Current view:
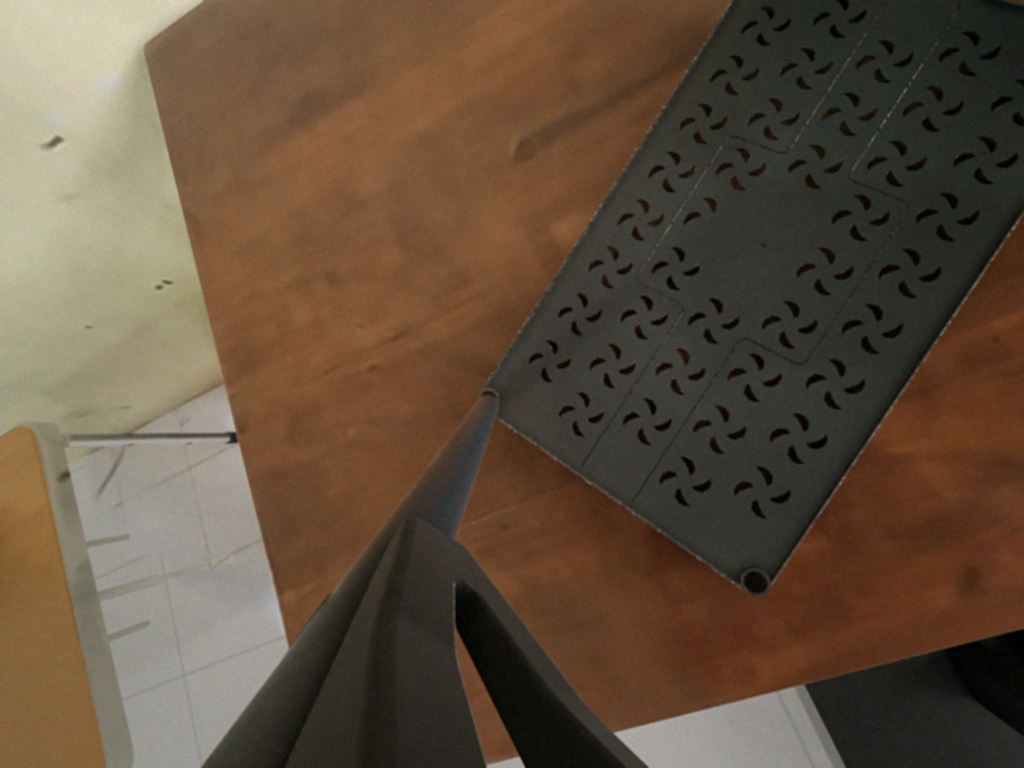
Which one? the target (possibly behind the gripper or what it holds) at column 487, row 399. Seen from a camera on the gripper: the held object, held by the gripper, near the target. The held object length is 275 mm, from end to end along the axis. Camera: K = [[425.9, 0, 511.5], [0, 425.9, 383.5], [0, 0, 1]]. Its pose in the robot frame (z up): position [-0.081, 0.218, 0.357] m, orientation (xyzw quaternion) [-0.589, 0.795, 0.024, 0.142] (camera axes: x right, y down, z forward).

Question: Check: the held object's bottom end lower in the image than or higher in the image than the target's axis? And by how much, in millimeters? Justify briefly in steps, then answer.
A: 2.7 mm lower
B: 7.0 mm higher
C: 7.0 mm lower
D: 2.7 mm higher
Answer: Leading end at (488, 403), target at (487, 399)
Gap along the axis ≈ 8.0 mm
Pushed straight in, it lands at (492, 404)
Its miss has a component of 3.7 px toward the bottom of the picture
Scale that way ≈ 1.36 px/mm
Offset = 3.7 / 1.36 = 2.7 mm
So: A
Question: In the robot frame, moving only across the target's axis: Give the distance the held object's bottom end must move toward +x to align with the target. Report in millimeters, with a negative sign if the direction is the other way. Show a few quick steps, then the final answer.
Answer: Move toward the bottom of the picture ≈ -2.7 mm, along [-0.84, 0.54, 0.00]
Move away from the viewer ≈ 4.7 mm, along [0.54, 0.84, 0.00]
x: -2.7 × -0.84 + 4.7 × 0.54 = 4.8 mm
So: 4.8
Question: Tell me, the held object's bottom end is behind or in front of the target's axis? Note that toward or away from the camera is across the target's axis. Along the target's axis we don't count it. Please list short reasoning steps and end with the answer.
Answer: Leading end at (488, 403), target at (487, 399)
Gap along the axis ≈ 8.0 mm
Pushed straight in, it lands at (492, 404)
Its miss has a component of 6.1 px toward the viewer
Scale that way ≈ 1.29 px/mm
Offset = 6.1 / 1.29 = 4.7 mm
So: in front
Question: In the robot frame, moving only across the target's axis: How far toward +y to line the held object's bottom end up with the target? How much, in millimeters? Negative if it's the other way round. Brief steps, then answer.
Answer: Move toward the bottom of the picture ≈ -2.7 mm, along [-0.84, 0.54, 0.00]
Move away from the viewer ≈ 4.7 mm, along [0.54, 0.84, 0.00]
y: -2.7 × 0.54 + 4.7 × 0.84 = 2.5 mm
So: 2.5
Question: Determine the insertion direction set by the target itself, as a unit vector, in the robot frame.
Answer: [0.00, 0.00, -1.00]
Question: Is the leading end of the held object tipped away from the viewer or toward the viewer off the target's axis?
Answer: away
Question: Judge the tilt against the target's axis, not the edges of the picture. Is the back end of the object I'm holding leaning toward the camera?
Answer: Yes.
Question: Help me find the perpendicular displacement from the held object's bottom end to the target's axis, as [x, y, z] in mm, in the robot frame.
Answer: [4.9, 2.5, 0.0]
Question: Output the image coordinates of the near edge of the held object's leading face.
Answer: (497, 405)
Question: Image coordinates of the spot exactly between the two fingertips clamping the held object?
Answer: (395, 572)
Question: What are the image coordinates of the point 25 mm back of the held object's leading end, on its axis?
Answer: (486, 408)
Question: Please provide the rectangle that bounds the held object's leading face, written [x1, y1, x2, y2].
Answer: [480, 394, 497, 412]
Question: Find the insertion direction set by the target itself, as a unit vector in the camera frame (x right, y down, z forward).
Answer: [0.25, 0.13, 0.96]
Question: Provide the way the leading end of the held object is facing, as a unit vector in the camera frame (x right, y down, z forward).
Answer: [0.02, -0.09, 1.00]
